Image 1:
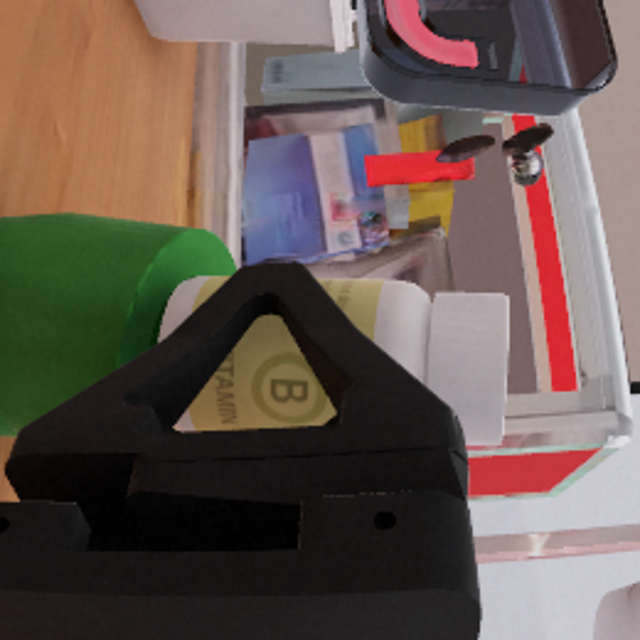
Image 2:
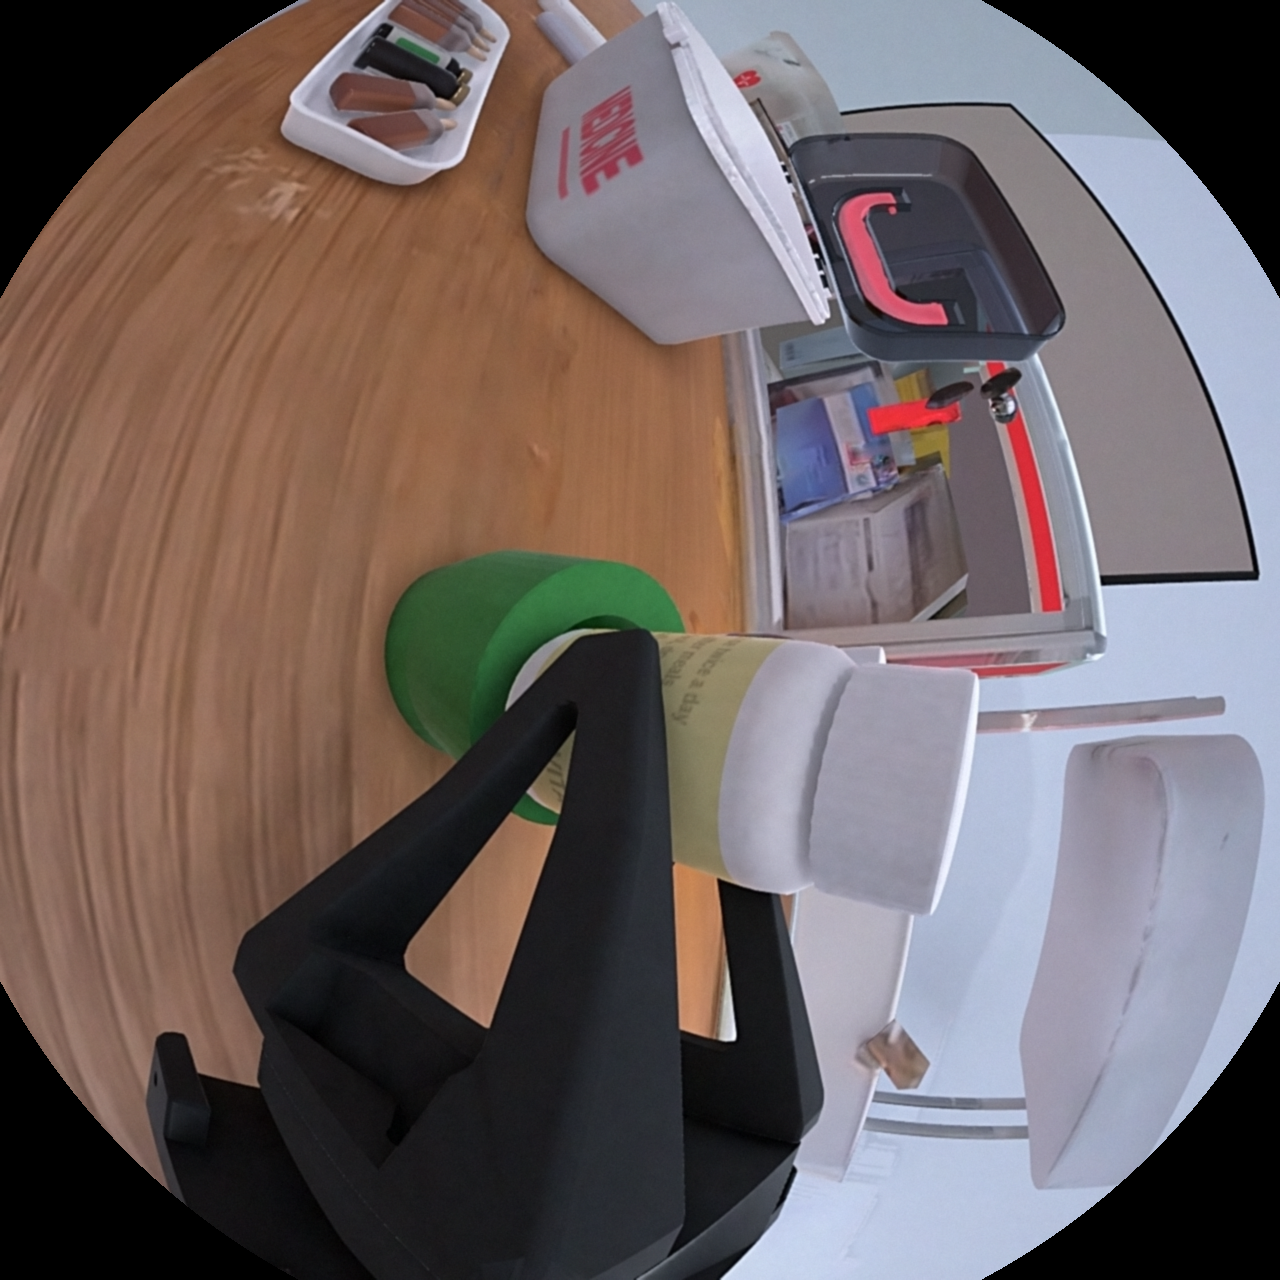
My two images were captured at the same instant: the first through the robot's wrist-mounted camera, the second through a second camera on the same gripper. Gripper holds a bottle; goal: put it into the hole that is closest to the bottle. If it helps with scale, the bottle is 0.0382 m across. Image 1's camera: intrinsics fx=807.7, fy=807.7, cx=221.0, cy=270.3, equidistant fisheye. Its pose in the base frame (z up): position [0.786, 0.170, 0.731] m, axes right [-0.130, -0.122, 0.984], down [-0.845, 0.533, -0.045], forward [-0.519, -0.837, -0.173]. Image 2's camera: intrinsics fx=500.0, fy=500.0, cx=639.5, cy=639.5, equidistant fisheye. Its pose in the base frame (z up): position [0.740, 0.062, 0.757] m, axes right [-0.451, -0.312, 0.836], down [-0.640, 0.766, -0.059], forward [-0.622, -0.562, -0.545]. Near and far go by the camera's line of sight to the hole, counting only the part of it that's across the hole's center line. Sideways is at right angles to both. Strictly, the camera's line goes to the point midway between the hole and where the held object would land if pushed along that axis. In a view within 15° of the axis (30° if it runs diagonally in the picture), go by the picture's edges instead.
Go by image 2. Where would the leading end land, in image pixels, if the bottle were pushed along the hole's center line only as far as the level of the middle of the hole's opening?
(560, 713)
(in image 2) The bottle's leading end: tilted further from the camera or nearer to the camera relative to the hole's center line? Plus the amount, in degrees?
nearer, 1 degree
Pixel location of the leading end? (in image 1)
(183, 355)
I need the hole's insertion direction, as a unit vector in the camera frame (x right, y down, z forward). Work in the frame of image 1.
[-0.89, -0.14, 0.44]
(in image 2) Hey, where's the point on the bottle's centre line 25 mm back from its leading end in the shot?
(666, 741)
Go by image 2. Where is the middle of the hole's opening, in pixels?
(598, 702)
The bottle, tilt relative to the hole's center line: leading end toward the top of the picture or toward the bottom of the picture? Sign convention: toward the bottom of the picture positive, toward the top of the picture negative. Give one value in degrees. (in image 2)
10
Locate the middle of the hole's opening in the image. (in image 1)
(188, 354)
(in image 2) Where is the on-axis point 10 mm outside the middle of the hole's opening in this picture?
(627, 715)
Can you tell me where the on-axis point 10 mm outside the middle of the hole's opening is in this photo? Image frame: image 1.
(223, 361)
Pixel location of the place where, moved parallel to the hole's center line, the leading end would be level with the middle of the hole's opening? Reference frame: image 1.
(168, 352)
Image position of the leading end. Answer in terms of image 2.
(572, 719)
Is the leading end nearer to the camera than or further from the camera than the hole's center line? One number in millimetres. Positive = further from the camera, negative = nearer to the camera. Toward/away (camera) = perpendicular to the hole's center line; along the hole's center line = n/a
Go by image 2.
-8.5
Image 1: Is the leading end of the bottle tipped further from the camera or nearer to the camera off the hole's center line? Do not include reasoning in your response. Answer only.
nearer
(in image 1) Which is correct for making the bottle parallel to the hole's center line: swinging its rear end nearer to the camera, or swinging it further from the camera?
nearer
